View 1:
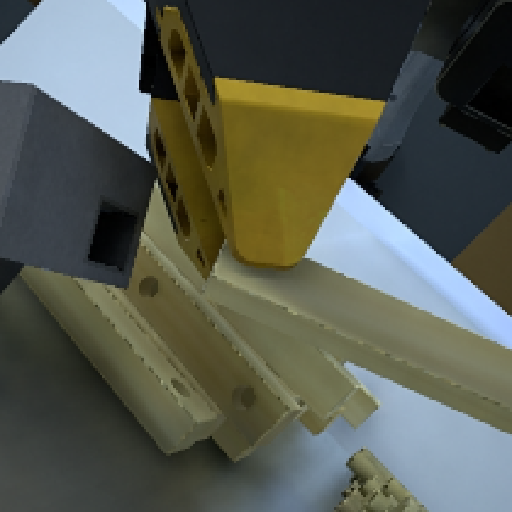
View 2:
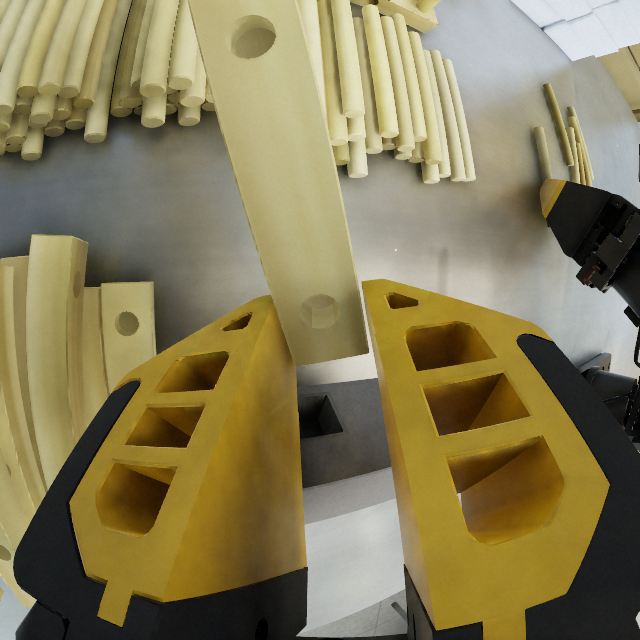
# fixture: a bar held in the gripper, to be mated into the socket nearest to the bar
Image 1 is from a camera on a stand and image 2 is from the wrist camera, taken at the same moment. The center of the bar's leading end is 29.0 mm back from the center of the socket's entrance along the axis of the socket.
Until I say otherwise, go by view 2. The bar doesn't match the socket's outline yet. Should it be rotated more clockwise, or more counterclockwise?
It should be rotated more counterclockwise.
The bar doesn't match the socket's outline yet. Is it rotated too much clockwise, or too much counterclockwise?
It's rotated too much clockwise.
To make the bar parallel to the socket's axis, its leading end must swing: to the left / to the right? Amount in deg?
25° left
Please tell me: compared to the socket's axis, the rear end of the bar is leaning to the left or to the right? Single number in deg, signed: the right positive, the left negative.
-25
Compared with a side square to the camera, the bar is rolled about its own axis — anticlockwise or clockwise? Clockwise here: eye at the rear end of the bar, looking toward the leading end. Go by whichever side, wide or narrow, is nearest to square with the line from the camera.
Clockwise
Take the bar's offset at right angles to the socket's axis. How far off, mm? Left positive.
1 mm
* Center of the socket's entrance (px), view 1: (113, 236)
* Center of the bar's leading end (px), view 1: (216, 261)
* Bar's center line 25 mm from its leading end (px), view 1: (312, 304)
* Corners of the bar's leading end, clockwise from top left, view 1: (233, 224), (210, 275), (200, 296), (221, 248)
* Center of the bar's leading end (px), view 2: (330, 343)
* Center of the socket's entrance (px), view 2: (307, 416)
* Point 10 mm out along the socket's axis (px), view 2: (315, 395)
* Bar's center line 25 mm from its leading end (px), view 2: (307, 247)
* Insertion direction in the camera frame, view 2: [-0.24, 0.79, 0.56]
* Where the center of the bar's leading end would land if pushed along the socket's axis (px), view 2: (305, 415)
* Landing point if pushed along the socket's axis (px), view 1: (113, 239)
